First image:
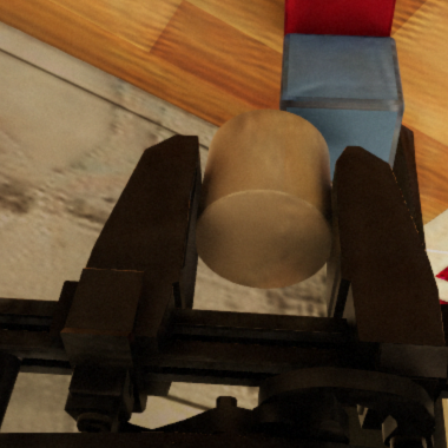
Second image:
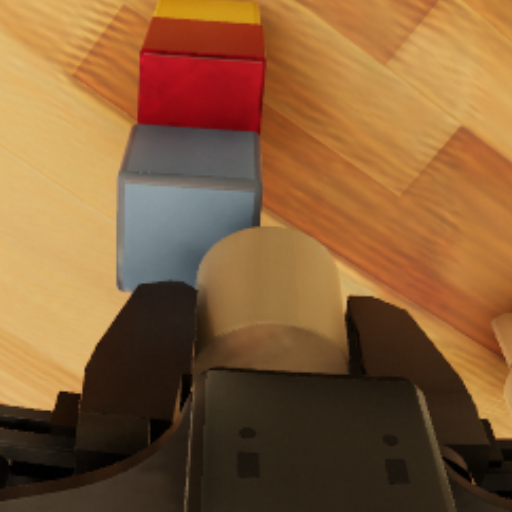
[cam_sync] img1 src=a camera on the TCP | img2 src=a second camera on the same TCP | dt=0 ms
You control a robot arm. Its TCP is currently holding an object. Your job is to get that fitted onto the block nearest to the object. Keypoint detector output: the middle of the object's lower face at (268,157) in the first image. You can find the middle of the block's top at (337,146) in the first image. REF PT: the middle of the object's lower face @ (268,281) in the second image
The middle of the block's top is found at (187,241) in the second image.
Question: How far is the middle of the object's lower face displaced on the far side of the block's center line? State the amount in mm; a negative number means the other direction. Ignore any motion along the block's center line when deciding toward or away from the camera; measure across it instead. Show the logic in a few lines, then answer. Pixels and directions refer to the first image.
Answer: The first image: leading end at (268,157), block at (337,146)
The second image: leading end at (268,281), block at (187,241)
Let g be the gap along the axis, d the offset away from the first image's camera, and s the offset to the right in the first image
s ≈ -17.0 mm
In the first image it looks 2.1 mm out along the axis: 0.71 g + 0.7 d + 0.05 s = 2.1
In the second image it looks 6.6 mm out along the axis: 0.49 g - 0.87 d + 0.06 s = 6.6
Solving: g = 8.2 mm, d = -4.1 mm
Final answer: -4.1
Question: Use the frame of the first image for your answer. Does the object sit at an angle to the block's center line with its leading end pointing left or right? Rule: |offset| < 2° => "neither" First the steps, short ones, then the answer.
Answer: Leading end at (268,157)
20 mm back along its center line: (264,214)
If it were straight, that would be at (264,222)
The difference has a component of 1.0 px right
At about 4.54 px/mm, that's 1.0 / 4.54 = 0.2 mm
Its back end leans asin(0.2 / 20) = 1° that way, so its leading end points left
Final answer: neither
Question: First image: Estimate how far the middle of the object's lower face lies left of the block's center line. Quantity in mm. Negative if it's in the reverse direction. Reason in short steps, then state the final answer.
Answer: Leading end at (268,157), block at (337,146)
Gap along the axis ≈ 8.3 mm
Pushed straight on, it lands at (270,133)
Its miss has a component of 67.4 px left
Scale that way ≈ 3.96 px/mm
Offset = 67.4 / 3.96 = 17.0 mm
Final answer: 17.0
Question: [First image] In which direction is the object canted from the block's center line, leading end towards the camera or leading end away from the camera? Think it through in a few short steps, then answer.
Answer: Leading end at (268,157)
20 mm back along its center line: (264,214)
If it were straight, that would be at (264,222)
The difference has a component of 7.6 px towards the camera
At about 2.86 px/mm, that's 7.6 / 2.86 = 2.7 mm
Its back end leans asin(2.7 / 20) = 8° that way, so its leading end points away from the camera
Final answer: Away
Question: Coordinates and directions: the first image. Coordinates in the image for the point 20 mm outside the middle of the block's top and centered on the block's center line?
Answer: (339,207)
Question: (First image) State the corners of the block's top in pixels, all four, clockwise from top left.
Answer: (279,101), (406,106), (389,187), (277,182)
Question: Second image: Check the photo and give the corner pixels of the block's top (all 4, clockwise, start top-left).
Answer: (116,174), (263,184), (253,303), (115,294)
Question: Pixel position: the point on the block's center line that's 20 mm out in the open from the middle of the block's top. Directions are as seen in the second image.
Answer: (182,292)
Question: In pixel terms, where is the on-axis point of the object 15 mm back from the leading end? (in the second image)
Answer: (269,330)
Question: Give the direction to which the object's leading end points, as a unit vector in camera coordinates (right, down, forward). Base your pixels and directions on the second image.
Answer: [-0.06, -0.44, 0.90]
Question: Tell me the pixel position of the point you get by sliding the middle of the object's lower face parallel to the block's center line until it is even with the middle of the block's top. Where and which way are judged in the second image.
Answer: (266,261)
